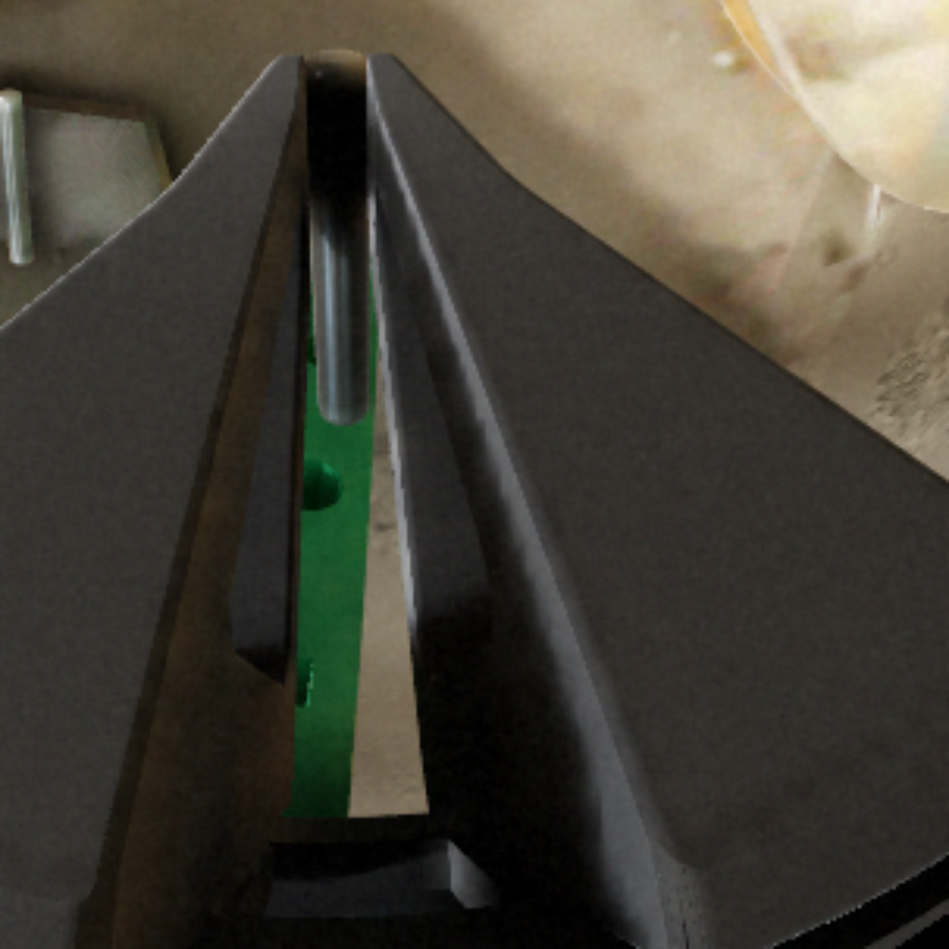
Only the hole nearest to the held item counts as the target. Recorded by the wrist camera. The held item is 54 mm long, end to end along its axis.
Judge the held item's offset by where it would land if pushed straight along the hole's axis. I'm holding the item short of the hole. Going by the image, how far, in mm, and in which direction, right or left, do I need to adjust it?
4.1 mm, left
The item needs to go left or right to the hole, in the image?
Left
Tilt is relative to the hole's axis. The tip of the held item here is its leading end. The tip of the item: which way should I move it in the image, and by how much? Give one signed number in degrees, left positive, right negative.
6°
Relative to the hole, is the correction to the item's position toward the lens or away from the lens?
Away from the lens
